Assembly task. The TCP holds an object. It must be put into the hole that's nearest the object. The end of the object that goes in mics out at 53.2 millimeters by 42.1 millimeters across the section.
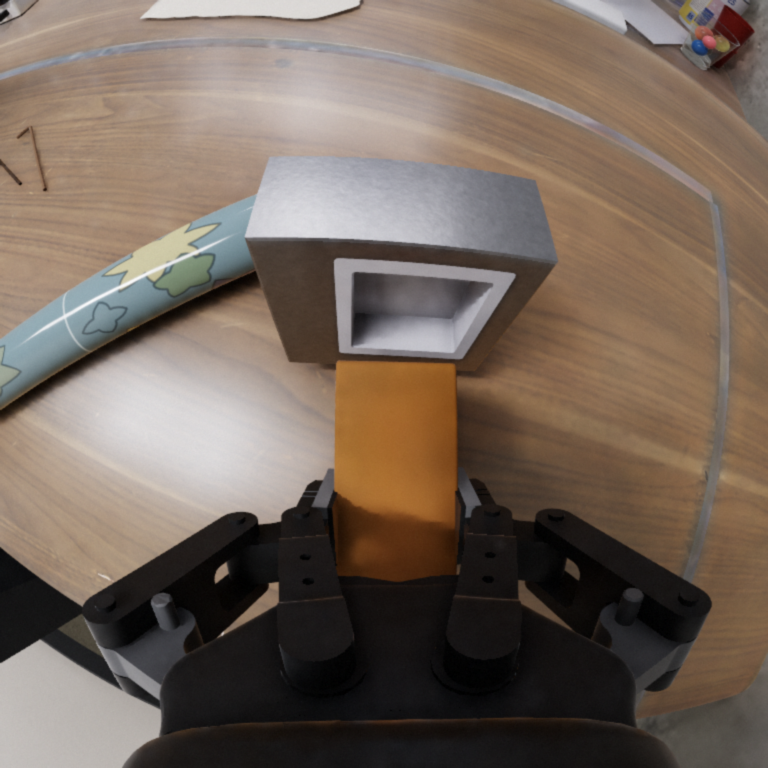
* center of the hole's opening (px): (412, 319)
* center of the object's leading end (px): (395, 374)
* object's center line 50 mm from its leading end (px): (392, 498)
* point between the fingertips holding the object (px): (395, 496)
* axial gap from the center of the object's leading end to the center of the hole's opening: 15.6 mm
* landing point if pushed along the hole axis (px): (396, 340)
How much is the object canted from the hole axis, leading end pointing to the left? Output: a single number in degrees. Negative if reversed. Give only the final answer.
-1
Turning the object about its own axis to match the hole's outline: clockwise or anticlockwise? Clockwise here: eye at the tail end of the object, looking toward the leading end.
clockwise
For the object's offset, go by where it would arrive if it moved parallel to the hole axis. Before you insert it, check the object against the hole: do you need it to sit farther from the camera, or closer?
Closer
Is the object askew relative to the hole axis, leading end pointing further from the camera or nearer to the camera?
nearer
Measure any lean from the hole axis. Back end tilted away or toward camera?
away
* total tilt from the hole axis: 10°
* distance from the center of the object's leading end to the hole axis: 19.7 mm
